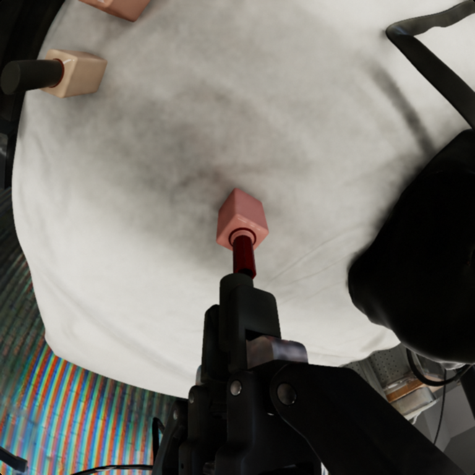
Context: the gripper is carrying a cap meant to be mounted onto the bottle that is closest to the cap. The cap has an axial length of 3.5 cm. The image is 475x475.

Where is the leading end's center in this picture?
[236, 283]
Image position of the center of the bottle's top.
[244, 274]
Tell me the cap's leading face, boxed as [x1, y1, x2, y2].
[219, 272, 253, 292]
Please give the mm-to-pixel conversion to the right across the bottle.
1.8
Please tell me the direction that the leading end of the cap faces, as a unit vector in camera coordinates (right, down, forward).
[-0.03, -0.66, 0.75]
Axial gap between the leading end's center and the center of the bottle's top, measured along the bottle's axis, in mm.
10 mm
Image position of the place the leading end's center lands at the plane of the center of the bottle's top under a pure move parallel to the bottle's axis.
[236, 269]
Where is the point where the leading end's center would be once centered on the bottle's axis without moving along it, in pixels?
[245, 288]
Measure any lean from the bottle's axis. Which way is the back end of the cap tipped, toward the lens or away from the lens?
Away from the lens
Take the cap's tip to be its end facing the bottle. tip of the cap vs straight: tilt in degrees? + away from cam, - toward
-5°
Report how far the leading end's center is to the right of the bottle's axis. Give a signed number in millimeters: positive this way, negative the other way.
-5
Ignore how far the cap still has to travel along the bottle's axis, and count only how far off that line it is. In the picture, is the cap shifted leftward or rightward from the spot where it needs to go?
It's shifted leftward.
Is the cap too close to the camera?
Yes.
